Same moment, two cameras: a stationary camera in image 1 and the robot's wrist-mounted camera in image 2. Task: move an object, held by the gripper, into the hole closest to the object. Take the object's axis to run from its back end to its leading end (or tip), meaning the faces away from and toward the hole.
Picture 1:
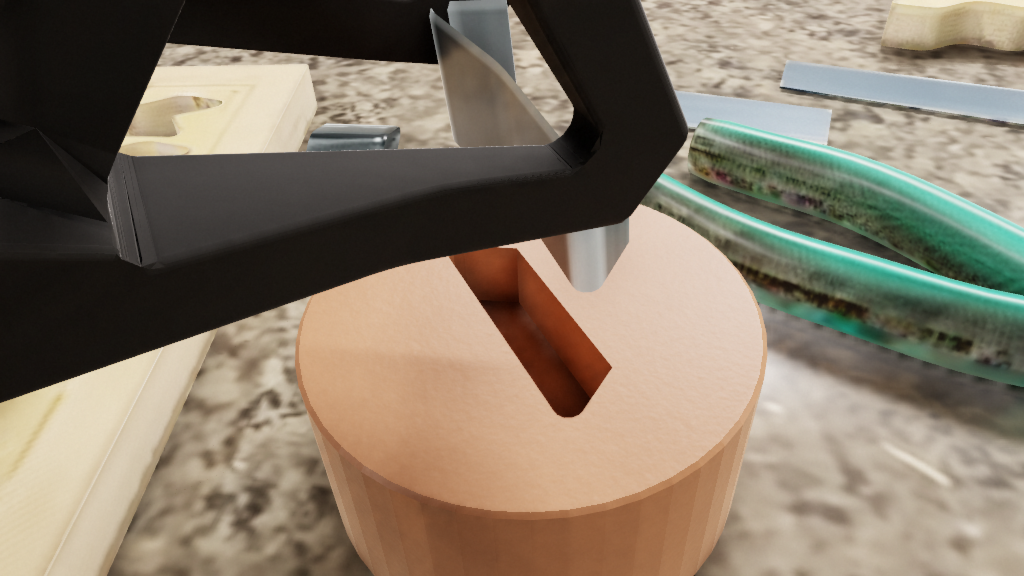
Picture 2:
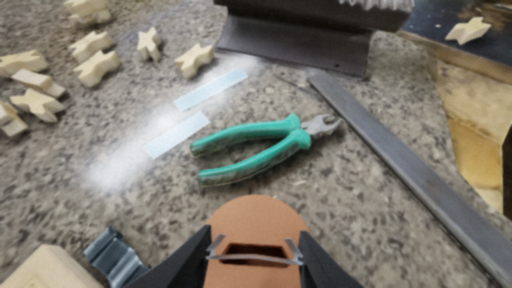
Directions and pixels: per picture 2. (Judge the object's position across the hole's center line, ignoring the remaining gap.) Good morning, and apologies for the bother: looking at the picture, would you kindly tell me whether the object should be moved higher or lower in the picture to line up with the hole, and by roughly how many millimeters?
Lower, by 2.6 mm
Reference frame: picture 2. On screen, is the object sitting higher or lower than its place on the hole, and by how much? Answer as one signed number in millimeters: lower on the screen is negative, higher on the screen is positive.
+2.6 mm
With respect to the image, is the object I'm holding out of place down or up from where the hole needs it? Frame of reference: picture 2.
up
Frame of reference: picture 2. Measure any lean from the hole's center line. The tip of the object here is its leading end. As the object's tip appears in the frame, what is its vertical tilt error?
Tip tilted up
